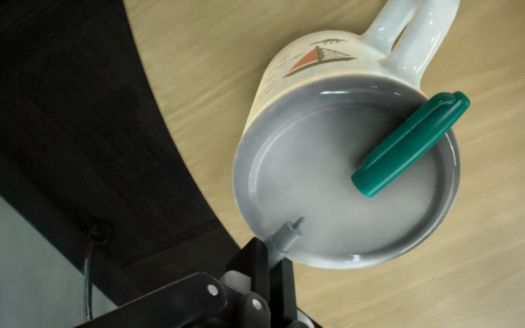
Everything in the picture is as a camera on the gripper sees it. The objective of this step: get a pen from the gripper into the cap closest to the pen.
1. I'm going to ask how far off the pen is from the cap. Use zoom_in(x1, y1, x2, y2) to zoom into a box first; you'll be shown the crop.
zoom_in(250, 140, 400, 290)
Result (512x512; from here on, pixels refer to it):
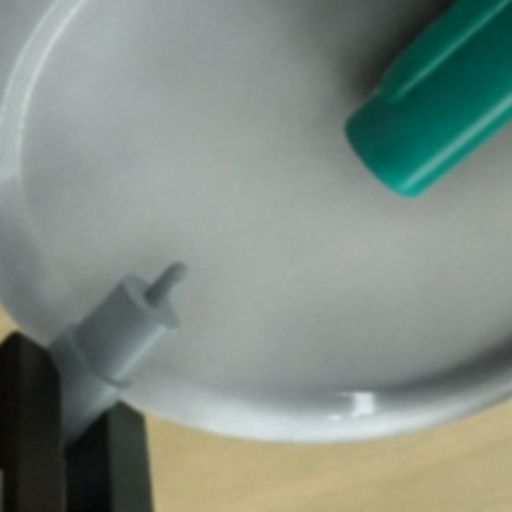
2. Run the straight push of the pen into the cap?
No. Swing the pen's rear end 5° up in the image and 10° farther from the camera, pivoting on its leading end. Move the pen 5.8 mm down in the image and 4.9 mm farther from the camera. Then slide it straight in.
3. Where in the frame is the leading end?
(185, 265)
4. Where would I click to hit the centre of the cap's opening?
(380, 157)
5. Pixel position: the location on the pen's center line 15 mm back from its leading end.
(108, 346)
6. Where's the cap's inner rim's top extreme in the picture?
(349, 123)
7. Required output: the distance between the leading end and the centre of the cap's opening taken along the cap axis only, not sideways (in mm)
26.6
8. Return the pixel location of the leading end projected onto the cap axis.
(230, 288)
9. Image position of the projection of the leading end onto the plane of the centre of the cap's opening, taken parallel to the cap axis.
(336, 129)
